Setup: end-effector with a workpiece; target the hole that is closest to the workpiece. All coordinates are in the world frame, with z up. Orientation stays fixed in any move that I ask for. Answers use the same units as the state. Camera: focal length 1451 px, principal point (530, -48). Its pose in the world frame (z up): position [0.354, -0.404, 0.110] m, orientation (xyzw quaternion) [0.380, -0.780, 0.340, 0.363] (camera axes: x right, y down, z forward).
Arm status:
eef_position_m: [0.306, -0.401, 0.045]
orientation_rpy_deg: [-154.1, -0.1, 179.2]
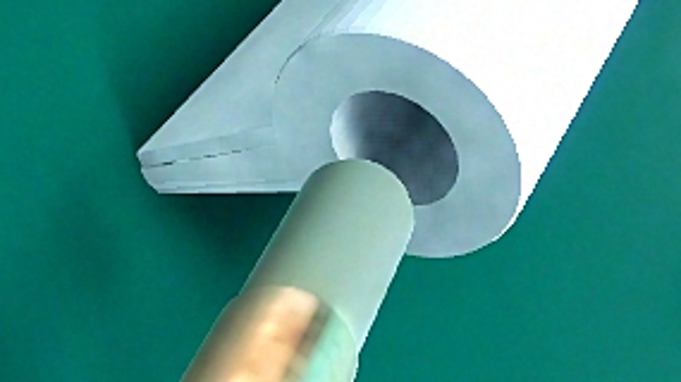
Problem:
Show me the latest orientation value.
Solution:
[-154.1, -0.1, 179.2]
